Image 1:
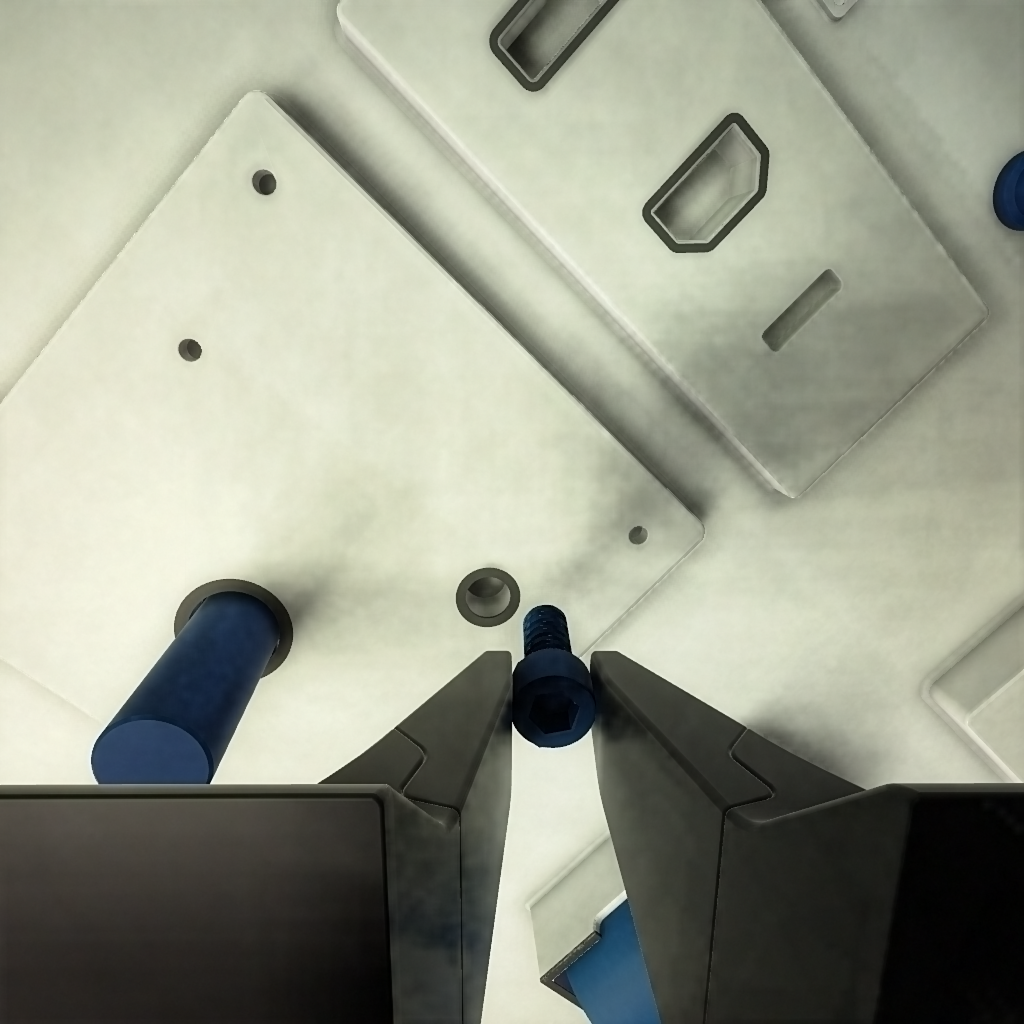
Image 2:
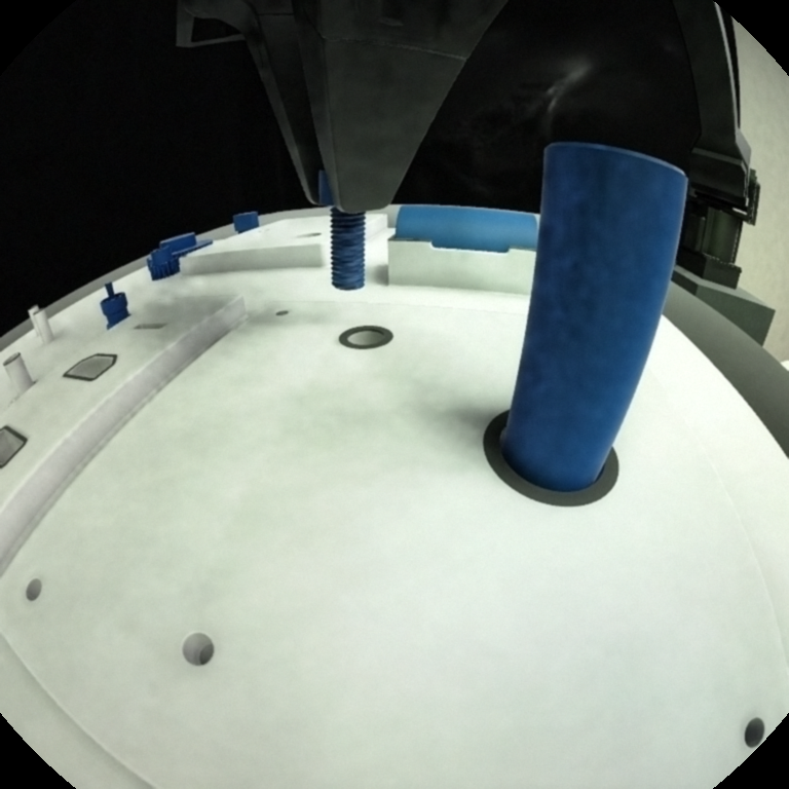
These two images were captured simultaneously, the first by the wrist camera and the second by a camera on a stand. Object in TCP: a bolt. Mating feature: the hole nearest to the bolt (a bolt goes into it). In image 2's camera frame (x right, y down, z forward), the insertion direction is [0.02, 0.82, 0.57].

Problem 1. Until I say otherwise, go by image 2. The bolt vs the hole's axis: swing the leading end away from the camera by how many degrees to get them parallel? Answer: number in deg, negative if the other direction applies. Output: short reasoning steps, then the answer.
If it were straight, the bolt would be seen about 73° from end-on
It's seen about 69° from end-on
Its tail end leans 73 - 69 = 4° towards the camera, so its leading end points away from the camera
=> -4
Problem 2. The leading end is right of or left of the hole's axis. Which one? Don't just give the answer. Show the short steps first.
Leading end at (348, 284), hole at (366, 336)
Gap along the axis ≈ 10.2 mm
Pushed straight in, it lands at (350, 322)
Its miss has a component of 14.0 px left
Scale that way ≈ 4.08 px/mm
Offset = 14.0 / 4.08 = 3.4 mm
=> Left
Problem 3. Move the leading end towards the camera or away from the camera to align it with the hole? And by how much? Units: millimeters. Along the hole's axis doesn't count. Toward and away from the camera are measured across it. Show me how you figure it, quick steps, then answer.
Image 2: leading end at (348, 284), hole at (366, 336)
Image 1: leading end at (544, 623), hole at (488, 597)
Let g be the gap along the axis, d the offset away from image 2's camera, and s the offset to the right in image 2
s ≈ -3.4 mm
In image 2 it looks 13.1 mm out along the axis: 0.9 g + 0.43 d + 0.01 s = 13.1
In image 1 it looks 9.6 mm across the axis (right is positive): 0.84 d - 0.55 s = 9.6
Solving: g = 10.2 mm, d = 9.2 mm
=> Towards, 9.2 mm
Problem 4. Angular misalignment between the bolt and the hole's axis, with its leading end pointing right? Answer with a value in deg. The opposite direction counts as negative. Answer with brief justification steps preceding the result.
Leading end at (348, 284)
10 mm back along its center line: (347, 245)
If it were straight, that would be at (345, 245)
The difference has a component of 2.4 px right
At about 4.28 px/mm, that's 2.4 / 4.28 = 0.6 mm
Its tail end leans asin(0.6 / 10) = 3° that way, so its leading end points left
=> -3
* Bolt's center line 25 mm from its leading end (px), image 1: (552, 699)
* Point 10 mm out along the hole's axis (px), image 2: (363, 296)
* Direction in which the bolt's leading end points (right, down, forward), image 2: [-0.05, 0.78, 0.63]
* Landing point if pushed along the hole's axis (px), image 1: (537, 600)
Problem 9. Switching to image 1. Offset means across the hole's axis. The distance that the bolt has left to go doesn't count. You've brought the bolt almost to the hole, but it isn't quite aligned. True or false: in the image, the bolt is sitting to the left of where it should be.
False
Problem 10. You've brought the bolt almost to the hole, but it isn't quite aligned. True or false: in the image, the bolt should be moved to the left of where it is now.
True
